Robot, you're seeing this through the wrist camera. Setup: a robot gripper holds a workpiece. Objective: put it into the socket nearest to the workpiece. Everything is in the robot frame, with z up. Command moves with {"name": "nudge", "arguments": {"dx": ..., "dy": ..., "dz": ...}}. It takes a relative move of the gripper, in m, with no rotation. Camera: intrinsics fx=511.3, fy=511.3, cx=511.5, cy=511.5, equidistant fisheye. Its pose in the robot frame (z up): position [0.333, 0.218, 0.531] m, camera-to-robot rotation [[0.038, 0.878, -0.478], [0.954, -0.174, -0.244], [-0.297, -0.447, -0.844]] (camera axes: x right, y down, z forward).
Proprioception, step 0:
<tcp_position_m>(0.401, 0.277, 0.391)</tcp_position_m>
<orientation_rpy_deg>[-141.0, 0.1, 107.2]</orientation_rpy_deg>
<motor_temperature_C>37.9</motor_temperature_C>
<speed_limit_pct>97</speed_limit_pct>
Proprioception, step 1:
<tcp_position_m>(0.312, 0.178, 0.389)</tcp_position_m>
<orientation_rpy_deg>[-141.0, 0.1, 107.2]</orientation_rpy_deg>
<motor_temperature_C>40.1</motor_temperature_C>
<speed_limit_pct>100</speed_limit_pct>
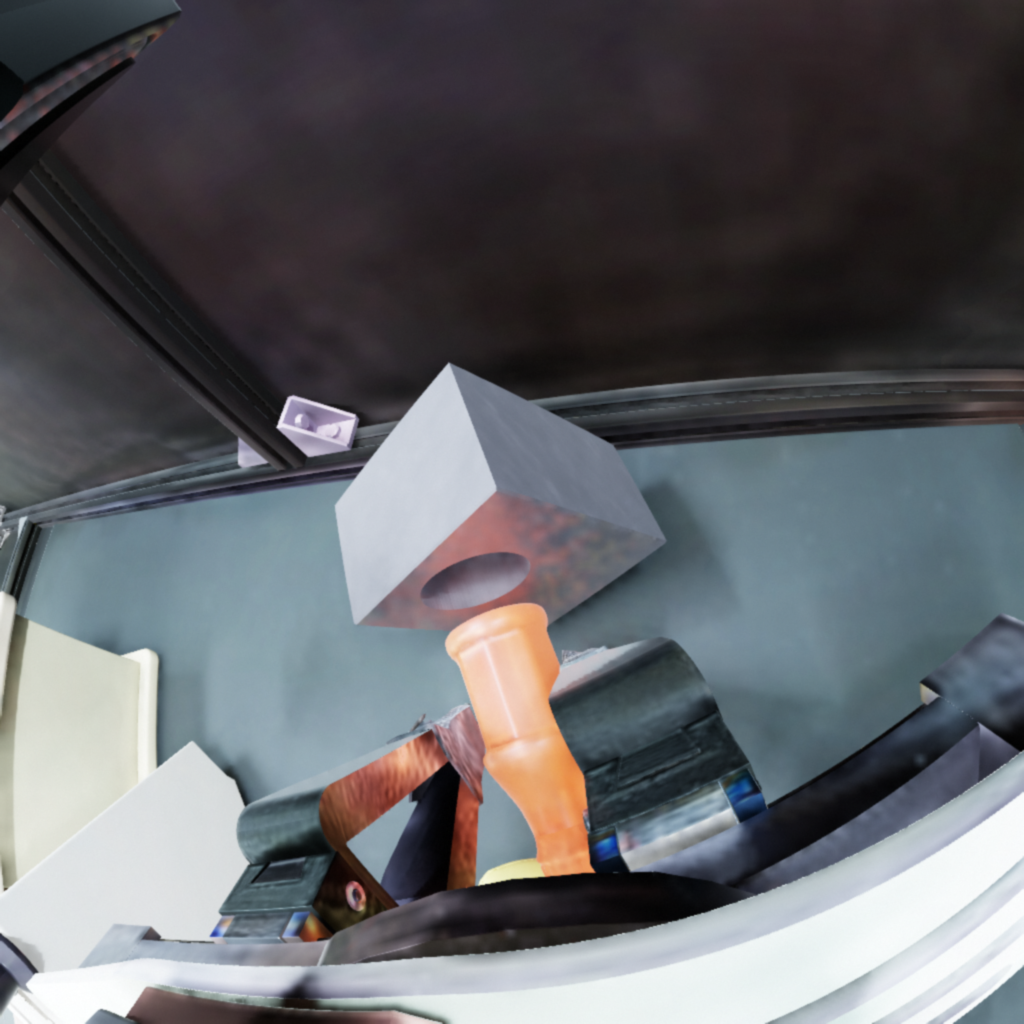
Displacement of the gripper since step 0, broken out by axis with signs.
(-0.089, -0.099, -0.002)
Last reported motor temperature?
40.1 C
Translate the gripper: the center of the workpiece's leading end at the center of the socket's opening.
{"name": "nudge", "arguments": {"dx": -0.009, "dy": -0.001, "dz": 0.011}}
